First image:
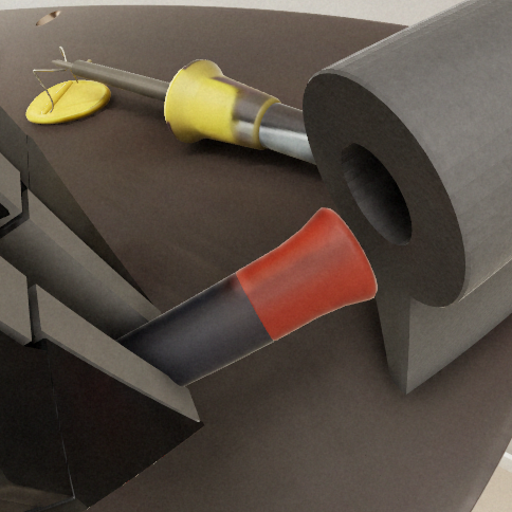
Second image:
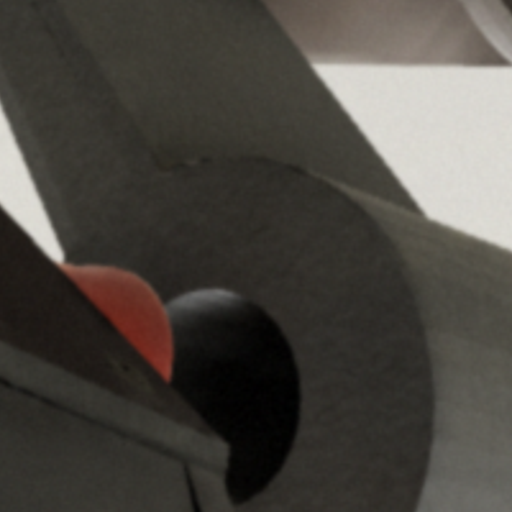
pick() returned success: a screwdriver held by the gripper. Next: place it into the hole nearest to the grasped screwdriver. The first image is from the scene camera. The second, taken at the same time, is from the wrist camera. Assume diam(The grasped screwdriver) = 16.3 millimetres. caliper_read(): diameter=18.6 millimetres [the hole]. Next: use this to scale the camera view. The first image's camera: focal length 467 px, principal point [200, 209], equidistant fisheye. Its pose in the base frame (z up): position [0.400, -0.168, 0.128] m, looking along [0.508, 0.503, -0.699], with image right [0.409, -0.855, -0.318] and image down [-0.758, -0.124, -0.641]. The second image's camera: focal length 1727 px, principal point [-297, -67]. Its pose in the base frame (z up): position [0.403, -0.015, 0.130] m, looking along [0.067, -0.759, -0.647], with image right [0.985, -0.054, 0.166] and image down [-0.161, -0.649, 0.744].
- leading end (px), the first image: [351, 250]
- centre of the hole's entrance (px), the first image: [374, 195]
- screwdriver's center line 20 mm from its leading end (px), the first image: [240, 314]
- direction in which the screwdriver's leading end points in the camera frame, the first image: [0.87, -0.49, -0.04]
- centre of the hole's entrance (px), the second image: [205, 398]
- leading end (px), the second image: [98, 362]
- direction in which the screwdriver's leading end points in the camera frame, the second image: [0.75, 0.39, 0.54]
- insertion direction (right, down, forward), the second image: [0.78, 0.30, 0.55]
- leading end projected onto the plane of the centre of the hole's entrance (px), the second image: [156, 377]
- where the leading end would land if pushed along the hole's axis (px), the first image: [390, 225]

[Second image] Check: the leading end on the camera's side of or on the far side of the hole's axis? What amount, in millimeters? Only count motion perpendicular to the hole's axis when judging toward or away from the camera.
5.5 mm to the far side

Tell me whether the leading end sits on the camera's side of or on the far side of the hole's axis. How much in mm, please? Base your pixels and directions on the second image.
5.5 mm to the far side

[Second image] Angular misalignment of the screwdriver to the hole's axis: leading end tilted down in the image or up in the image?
down
